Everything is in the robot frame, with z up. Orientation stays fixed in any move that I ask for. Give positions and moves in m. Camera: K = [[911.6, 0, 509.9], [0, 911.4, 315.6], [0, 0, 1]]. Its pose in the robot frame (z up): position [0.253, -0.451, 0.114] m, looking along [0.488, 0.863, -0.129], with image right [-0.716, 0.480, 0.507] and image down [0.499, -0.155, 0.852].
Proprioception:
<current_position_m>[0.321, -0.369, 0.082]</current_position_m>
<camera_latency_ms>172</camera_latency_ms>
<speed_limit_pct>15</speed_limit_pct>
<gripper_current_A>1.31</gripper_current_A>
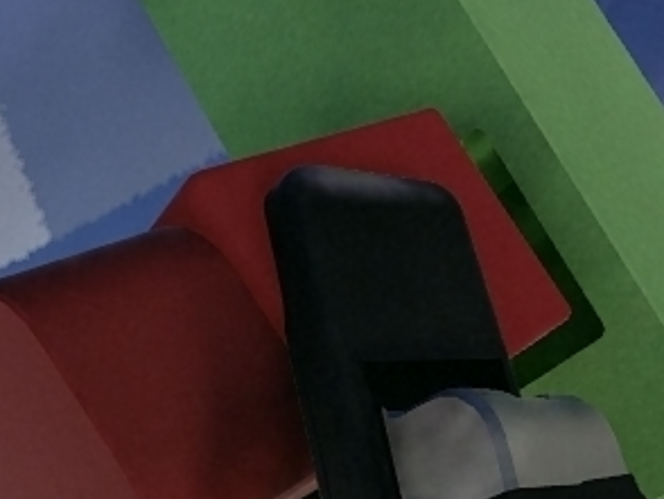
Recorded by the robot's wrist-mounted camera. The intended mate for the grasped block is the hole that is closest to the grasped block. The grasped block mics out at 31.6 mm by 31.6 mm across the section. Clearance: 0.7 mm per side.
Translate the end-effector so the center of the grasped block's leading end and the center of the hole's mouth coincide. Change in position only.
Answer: [0.002, 0.006, 0.003]
